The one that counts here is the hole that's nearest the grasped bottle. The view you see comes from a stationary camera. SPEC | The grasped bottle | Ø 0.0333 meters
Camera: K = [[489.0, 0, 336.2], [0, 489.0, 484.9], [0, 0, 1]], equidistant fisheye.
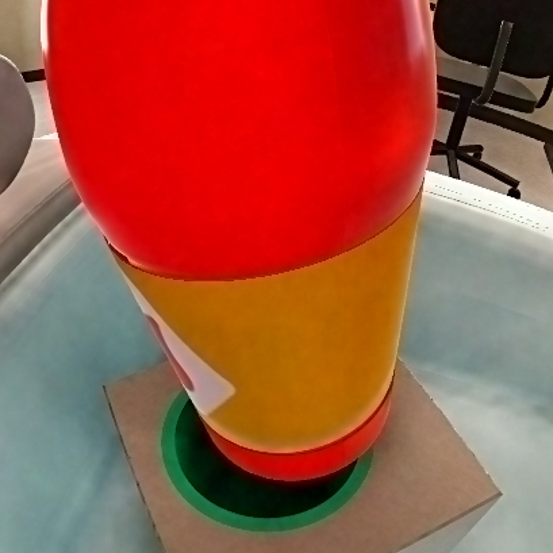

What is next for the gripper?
Tilt the grasped bottle's rear end 8° right and 9° farther from the camera, pivoting on its lower end. Move the grasped bottle 5 mm left and 5 mm closer to the camera. Then guide it straight in.
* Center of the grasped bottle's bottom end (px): (295, 395)
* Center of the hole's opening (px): (267, 432)
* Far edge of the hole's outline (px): (273, 362)
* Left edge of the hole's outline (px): (175, 428)
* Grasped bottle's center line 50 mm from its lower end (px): (253, 147)
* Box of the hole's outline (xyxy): [175, 362, 360, 518]
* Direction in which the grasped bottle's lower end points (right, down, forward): [0.01, 0.32, 0.95]
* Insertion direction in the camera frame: [-0.13, 0.47, 0.87]
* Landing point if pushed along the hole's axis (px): (294, 413)
